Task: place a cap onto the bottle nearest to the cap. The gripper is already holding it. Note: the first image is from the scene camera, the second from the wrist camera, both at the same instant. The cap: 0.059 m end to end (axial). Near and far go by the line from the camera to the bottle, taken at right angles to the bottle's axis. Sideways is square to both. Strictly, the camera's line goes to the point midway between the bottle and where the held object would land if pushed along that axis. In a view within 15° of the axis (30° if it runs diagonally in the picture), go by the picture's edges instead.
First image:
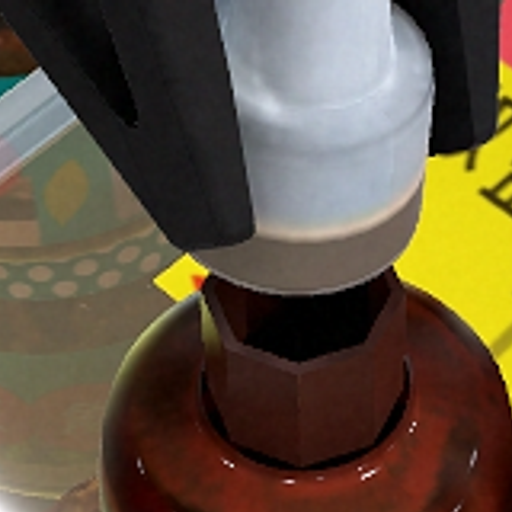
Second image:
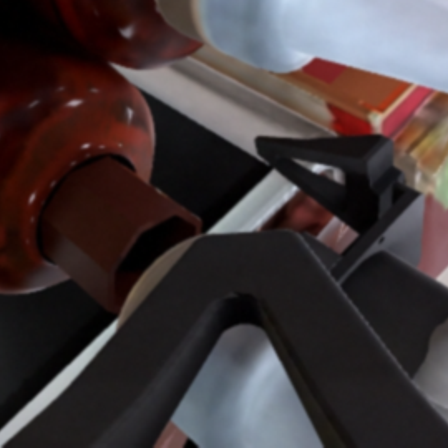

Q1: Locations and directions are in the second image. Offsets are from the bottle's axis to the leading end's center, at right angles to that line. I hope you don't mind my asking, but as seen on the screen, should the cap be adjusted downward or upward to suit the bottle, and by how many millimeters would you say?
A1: Upward, 2.7 mm

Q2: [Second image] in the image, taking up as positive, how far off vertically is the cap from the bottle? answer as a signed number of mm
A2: -2.7 mm

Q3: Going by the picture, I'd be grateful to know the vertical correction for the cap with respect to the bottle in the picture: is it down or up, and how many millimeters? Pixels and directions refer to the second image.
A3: Up, 2.7 mm

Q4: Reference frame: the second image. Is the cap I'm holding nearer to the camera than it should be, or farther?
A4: It's nearer than it should be.

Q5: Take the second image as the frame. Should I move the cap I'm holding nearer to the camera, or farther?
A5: I should move it farther.

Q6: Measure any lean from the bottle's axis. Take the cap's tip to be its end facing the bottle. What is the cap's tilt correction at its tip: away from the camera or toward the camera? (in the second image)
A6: The tip needs 9° toward the camera.

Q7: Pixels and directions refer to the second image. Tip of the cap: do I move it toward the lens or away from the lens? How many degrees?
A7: Toward the lens, 9°
